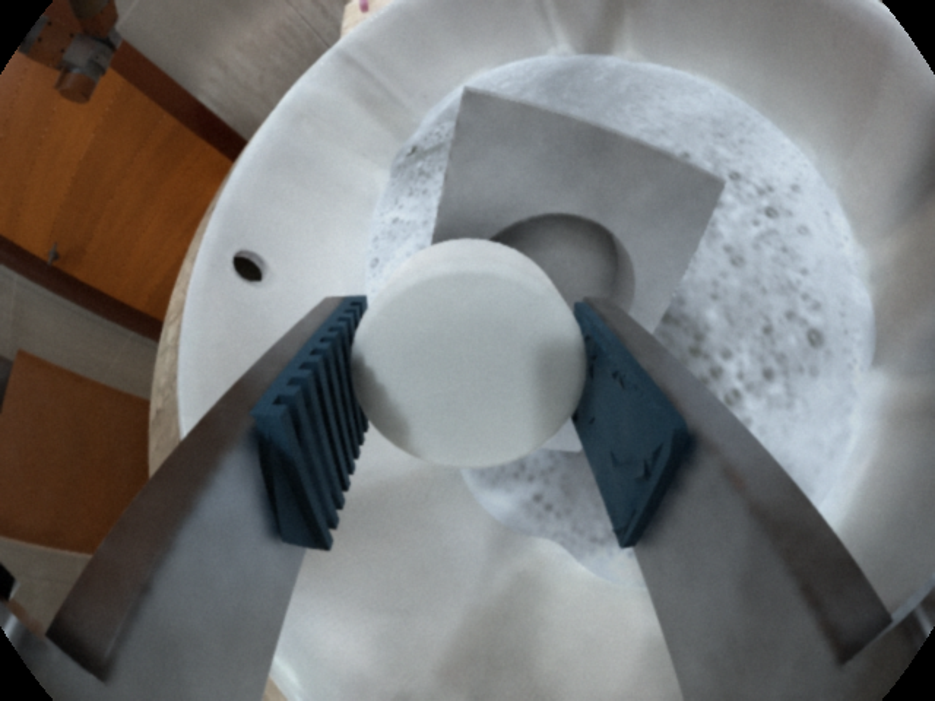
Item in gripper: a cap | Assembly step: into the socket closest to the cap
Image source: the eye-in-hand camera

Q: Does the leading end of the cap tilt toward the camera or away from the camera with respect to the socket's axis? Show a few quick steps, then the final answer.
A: If it were straight, the cap would be seen about 35° from end-on
It's seen about 23° from end-on
Its tail end leans 35 - 23 = 12° toward the camera, so its leading end points away from the camera
Final answer: Away
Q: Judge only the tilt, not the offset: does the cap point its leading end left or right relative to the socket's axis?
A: Left
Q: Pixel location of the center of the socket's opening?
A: [552, 297]
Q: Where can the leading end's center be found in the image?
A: [468, 333]
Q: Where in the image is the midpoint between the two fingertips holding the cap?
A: [467, 350]
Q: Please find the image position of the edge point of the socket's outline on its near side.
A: [541, 213]
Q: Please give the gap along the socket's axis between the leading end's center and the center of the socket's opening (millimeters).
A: 10.7 mm
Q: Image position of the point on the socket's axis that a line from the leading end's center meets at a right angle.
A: [561, 323]
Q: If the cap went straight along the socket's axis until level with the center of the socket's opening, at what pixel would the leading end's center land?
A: [468, 307]
